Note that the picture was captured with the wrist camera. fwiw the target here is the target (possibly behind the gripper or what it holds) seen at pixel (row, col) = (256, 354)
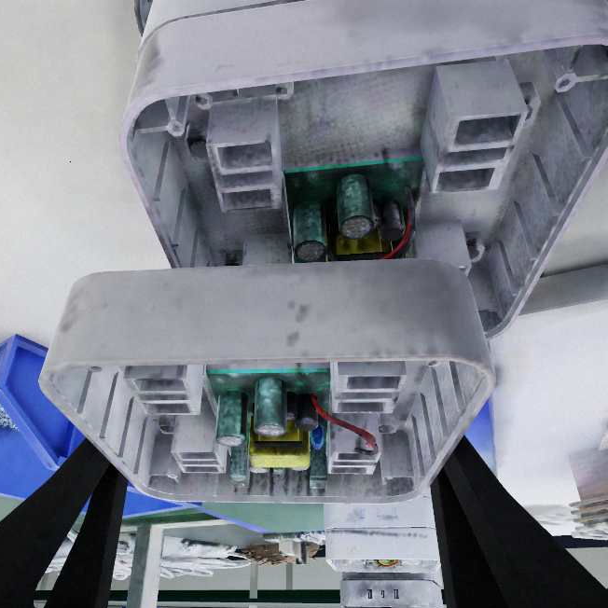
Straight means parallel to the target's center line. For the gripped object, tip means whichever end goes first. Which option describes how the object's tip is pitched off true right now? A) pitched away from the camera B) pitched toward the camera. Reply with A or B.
A

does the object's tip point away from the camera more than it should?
yes

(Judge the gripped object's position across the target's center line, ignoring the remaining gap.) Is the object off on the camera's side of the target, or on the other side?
the other side

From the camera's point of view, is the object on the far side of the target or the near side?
The far side

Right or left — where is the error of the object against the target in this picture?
Left

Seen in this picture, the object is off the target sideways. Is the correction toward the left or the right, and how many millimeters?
Toward the right, 23.0 mm

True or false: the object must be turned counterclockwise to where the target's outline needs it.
True

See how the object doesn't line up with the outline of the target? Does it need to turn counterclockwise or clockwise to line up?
counterclockwise

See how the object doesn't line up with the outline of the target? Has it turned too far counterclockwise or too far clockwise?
clockwise
